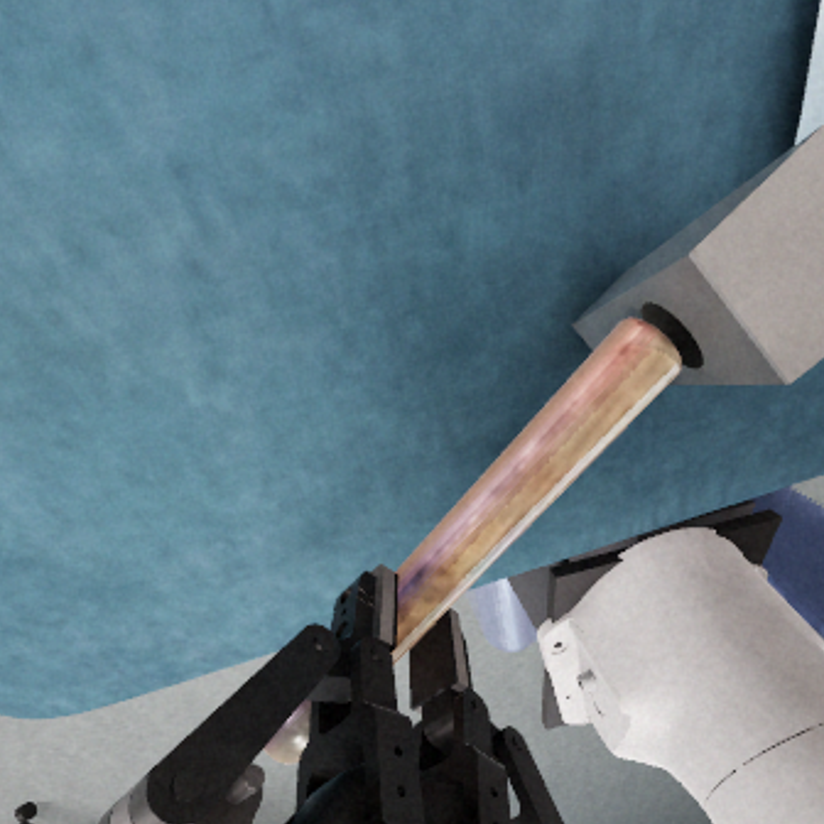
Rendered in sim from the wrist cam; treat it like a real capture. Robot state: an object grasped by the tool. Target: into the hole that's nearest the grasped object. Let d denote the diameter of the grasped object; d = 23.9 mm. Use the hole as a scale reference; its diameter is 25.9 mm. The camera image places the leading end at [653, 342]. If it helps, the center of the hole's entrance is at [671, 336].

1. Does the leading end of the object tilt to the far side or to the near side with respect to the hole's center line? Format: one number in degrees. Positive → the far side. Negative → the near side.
3
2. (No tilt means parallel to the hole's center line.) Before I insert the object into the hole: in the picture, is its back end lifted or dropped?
Dropped
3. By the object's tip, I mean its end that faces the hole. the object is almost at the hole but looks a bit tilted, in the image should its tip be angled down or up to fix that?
its tip should be angled down.
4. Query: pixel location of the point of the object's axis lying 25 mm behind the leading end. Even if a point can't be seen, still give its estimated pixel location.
[592, 407]
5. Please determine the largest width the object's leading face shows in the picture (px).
76
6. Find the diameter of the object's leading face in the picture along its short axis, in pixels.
30
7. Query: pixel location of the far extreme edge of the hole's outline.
[660, 346]
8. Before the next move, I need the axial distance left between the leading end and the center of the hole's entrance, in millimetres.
4.7
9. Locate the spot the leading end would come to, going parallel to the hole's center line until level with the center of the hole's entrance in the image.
[667, 330]
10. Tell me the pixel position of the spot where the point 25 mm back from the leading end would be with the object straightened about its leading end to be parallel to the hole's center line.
[587, 403]
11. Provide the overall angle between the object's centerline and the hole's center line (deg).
6
